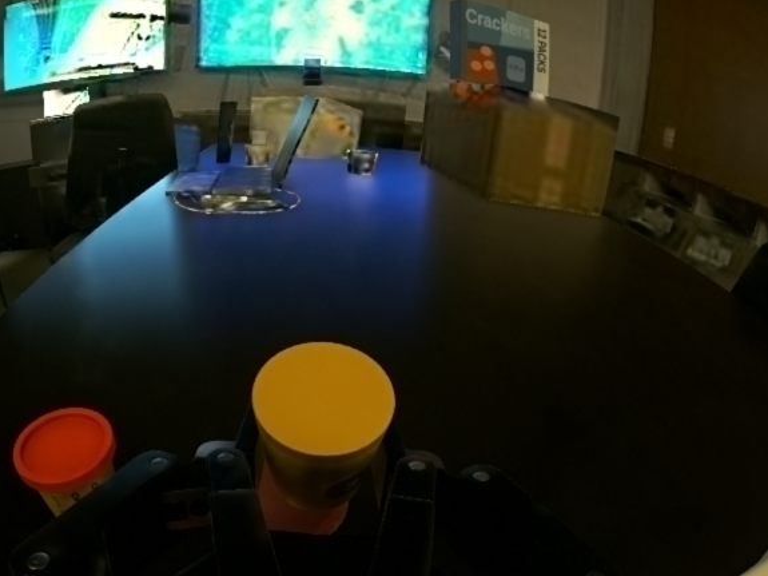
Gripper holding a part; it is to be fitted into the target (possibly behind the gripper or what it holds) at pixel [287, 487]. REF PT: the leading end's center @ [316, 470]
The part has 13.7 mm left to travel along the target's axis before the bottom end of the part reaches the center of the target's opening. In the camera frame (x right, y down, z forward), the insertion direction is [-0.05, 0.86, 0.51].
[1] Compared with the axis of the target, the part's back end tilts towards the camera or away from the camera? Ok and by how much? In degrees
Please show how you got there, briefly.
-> Leading end at [316, 470]
50 mm back along its center line: [323, 397]
If it were straight, that would be at [323, 371]
The difference has a component of 22.2 px towards the camera
At about 1.79 px/mm, that's 22.2 / 1.79 = 12.4 mm
Its back end leans asin(12.4 / 50) = 14° that way, so its leading end points away from the camera
So: 14° towards
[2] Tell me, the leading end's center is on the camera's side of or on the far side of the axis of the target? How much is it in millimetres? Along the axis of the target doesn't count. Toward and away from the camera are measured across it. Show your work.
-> Leading end at [316, 470], target at [287, 487]
Gap along the axis ≈ 13.7 mm
Pushed straight in, it lands at [314, 491]
Its miss has a component of 2.6 px towards the camera
Scale that way ≈ 1.74 px/mm
Offset = 2.6 / 1.74 = 1.5 mm
So: 1.5 mm to the camera's side
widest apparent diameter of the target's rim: 105 px
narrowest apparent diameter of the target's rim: 79 px
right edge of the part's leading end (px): [361, 471]
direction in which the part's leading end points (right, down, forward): [-0.05, 0.70, 0.71]
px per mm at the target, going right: 2.3
